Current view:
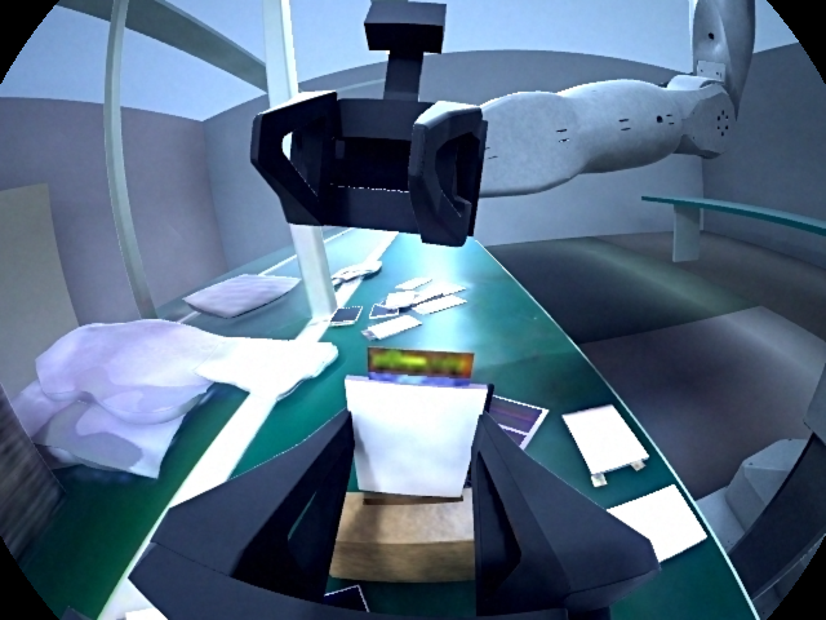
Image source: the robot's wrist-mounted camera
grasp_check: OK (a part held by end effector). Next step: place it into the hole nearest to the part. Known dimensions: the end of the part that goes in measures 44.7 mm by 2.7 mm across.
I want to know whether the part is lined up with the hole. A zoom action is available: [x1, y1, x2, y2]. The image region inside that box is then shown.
[280, 280, 520, 520]
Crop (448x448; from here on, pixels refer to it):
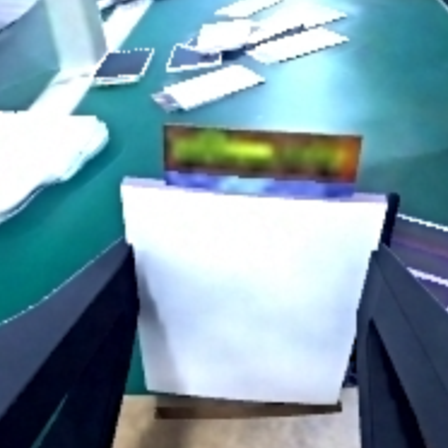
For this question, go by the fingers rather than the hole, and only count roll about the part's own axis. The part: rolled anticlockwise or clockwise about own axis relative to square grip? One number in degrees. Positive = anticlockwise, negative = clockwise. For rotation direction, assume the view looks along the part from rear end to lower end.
0
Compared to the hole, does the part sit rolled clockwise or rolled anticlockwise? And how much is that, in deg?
0°
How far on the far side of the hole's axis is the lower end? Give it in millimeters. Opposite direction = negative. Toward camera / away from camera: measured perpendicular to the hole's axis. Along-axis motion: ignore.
0
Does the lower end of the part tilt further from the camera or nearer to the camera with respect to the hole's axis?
further
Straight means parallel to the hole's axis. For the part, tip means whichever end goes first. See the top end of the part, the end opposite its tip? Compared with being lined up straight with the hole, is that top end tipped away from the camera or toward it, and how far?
Toward the camera, 9 degrees.
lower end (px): (241, 395)
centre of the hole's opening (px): (246, 412)
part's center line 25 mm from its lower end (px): (246, 334)
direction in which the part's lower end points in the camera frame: [-0.05, 0.90, 0.44]
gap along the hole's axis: 7 mm
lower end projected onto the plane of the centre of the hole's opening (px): (245, 411)
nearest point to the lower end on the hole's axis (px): (242, 396)
